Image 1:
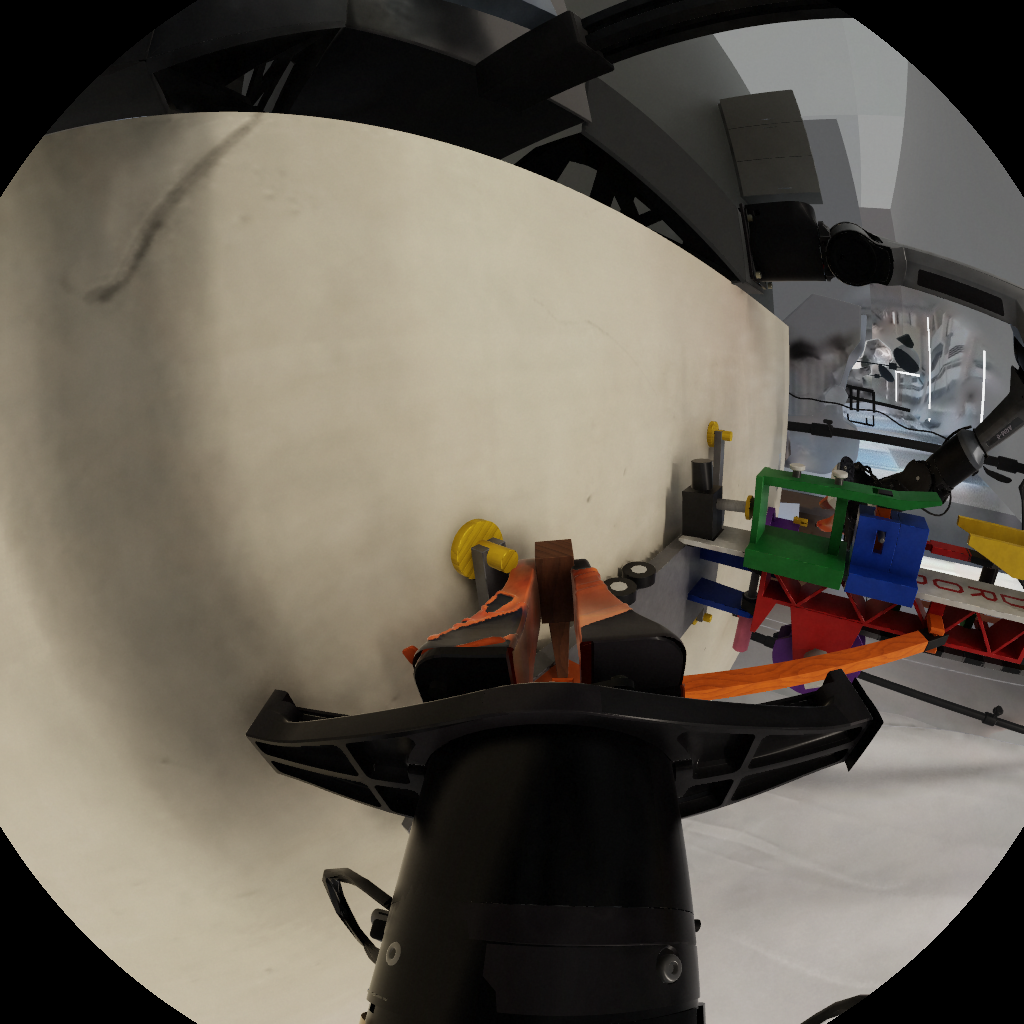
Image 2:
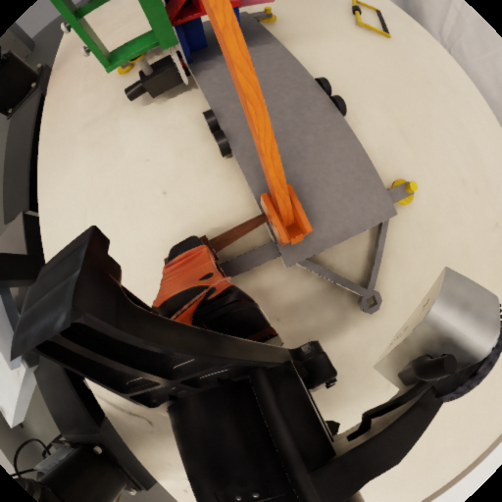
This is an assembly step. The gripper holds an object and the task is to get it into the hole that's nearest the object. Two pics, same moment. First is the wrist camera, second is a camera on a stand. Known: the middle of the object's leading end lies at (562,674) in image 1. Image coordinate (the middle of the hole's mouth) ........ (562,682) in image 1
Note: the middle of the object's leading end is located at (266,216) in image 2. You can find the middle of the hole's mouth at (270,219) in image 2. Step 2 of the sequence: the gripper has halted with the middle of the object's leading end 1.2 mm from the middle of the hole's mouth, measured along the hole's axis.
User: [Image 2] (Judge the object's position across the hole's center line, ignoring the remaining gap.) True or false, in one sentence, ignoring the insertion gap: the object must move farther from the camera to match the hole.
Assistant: False, it must not move farther from the camera.

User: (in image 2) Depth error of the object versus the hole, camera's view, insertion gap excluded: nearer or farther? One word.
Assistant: farther

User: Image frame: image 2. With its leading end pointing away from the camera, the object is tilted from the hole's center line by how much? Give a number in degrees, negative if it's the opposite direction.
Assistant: 5

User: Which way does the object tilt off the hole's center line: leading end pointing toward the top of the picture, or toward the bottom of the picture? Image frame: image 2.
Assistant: up

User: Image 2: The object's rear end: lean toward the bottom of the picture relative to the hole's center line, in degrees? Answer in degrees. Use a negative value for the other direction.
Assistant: 5

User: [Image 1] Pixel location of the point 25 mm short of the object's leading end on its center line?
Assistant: (560,638)

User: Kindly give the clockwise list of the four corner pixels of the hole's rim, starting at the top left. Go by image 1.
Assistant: (553,679), (572,678), (572,685), (553,686)

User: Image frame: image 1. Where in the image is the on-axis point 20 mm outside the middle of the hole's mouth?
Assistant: (561,650)

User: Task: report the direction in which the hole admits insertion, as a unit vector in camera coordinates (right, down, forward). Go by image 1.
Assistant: [0.11, 0.93, 0.35]

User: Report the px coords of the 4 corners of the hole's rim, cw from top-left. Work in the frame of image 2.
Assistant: (267,212), (270,216), (273,226), (270,221)

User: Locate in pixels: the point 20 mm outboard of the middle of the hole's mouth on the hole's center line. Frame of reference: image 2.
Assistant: (241,232)

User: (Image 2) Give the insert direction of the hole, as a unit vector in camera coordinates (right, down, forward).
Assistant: [0.91, -0.42, -0.02]

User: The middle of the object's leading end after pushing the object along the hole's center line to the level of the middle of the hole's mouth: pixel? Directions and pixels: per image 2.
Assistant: (268,215)

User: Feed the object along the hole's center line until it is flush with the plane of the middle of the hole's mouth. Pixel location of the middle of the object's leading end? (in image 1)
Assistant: (562,676)
